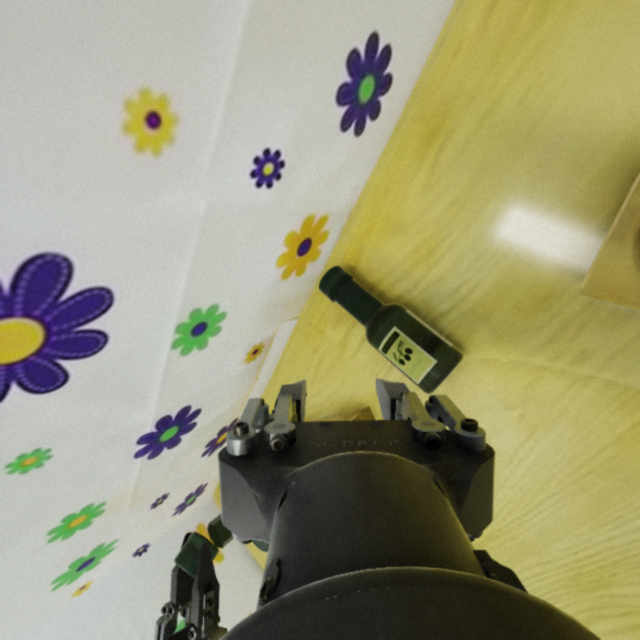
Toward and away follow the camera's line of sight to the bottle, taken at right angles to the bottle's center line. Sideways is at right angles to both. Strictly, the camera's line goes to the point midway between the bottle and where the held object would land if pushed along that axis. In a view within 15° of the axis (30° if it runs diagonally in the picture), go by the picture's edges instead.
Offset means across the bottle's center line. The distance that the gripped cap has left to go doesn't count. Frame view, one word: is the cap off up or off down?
up
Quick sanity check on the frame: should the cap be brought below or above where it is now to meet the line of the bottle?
Below
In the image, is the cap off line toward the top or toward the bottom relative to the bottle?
Toward the top
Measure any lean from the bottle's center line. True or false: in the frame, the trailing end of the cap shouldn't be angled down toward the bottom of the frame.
True
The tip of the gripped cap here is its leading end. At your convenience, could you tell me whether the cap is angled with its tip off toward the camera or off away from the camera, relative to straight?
Toward
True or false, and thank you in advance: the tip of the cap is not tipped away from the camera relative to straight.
True
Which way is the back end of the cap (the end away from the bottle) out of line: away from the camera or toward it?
Away from the camera
